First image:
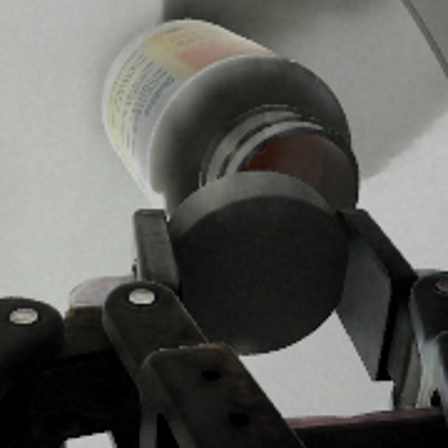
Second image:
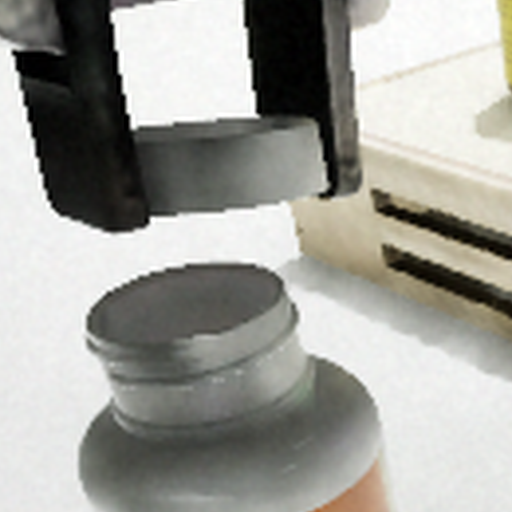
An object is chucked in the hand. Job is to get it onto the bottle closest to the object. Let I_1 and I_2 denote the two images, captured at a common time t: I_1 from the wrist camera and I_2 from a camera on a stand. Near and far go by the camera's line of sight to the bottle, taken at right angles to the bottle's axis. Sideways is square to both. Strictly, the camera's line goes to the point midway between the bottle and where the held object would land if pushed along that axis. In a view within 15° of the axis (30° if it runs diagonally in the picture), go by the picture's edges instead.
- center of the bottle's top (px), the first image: (295, 199)
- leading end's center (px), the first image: (249, 253)
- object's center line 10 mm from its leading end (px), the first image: (257, 278)
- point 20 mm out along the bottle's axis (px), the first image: (332, 231)
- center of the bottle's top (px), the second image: (186, 300)
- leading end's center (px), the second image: (214, 196)
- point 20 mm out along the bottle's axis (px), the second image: (147, 183)
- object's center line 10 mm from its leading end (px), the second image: (200, 135)
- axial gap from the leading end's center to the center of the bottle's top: 11.7 mm
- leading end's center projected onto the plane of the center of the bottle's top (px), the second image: (233, 260)
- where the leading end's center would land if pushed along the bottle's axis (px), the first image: (231, 233)
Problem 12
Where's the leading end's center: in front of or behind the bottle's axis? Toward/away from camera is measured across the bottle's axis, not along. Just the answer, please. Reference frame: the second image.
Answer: behind
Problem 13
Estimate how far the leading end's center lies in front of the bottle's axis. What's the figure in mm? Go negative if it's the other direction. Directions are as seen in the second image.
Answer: -13.7
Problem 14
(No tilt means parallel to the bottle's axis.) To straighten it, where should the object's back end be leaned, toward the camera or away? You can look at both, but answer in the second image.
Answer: It should be leaned toward the camera.
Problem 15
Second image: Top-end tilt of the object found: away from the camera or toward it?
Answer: The top end is tilted 10.4° away from the camera.
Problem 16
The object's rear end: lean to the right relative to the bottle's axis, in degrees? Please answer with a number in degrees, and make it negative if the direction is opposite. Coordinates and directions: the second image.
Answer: 4.6
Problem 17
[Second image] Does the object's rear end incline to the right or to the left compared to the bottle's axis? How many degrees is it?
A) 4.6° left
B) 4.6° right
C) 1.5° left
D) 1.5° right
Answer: B
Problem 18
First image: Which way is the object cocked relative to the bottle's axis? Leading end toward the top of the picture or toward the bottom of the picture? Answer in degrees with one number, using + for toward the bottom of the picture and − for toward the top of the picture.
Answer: -11.3
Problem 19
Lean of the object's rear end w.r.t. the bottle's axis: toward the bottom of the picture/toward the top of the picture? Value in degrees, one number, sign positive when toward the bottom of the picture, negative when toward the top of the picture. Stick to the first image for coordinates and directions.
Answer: 11.3
